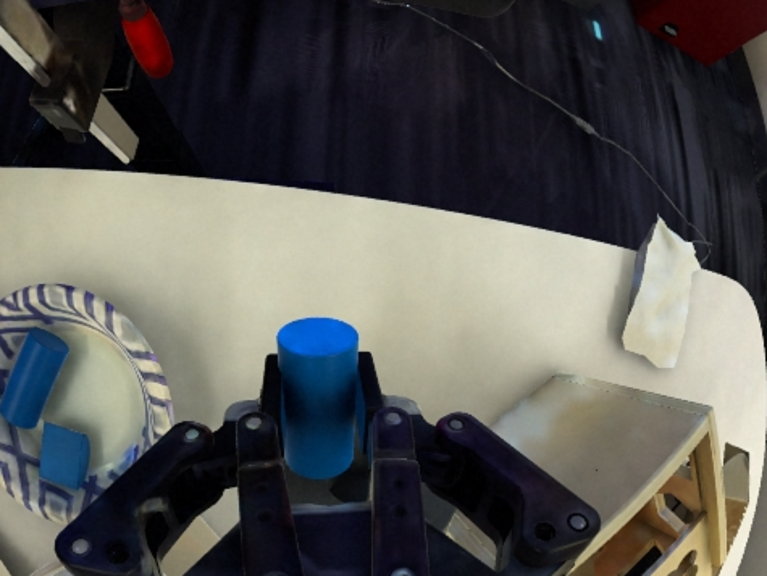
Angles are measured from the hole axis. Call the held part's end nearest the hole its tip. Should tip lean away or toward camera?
away
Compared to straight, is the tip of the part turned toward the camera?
Yes
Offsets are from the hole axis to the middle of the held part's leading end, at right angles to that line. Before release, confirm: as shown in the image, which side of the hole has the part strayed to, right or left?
Left
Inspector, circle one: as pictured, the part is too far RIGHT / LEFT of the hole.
Left
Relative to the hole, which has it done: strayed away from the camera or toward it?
toward
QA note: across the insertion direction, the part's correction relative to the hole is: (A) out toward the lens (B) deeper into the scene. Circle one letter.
B
